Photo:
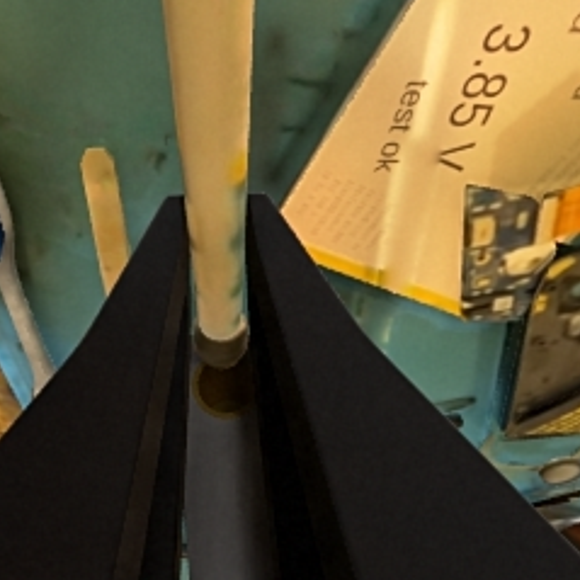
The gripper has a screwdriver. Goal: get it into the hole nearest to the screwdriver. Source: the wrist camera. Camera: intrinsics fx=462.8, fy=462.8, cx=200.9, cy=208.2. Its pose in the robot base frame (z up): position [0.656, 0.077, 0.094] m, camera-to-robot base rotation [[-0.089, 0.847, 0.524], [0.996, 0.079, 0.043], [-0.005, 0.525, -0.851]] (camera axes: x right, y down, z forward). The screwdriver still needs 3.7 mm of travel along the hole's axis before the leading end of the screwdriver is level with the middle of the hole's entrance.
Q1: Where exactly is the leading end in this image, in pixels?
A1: [220, 349]

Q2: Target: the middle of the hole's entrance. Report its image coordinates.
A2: [226, 383]

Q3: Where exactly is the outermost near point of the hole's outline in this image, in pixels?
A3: [228, 413]

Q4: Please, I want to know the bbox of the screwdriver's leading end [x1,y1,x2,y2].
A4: [198, 328, 243, 370]

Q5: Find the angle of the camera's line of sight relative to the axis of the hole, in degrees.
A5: 24.4°

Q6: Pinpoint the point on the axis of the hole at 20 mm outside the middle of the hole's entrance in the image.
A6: [223, 335]

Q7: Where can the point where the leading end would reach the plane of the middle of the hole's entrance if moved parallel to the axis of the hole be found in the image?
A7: [221, 357]

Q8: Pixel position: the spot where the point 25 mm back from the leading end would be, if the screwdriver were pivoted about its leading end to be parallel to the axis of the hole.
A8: [215, 280]

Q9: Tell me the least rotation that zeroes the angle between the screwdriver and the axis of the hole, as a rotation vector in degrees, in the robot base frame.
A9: [1, -5, 1]

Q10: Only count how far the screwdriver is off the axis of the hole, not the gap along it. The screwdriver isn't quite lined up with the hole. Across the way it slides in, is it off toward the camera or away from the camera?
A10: away

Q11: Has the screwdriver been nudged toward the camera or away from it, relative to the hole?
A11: Away from it

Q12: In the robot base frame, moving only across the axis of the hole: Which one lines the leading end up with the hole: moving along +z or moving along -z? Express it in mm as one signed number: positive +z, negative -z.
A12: 6

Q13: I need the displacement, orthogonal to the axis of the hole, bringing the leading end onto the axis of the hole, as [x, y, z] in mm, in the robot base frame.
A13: [1.3, 0.9, 6.0]

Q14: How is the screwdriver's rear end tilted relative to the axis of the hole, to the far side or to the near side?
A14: near side

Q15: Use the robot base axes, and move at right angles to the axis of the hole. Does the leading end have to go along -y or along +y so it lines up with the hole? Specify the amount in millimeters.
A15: +y, 1 mm

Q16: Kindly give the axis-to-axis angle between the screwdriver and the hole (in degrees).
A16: 5.0°
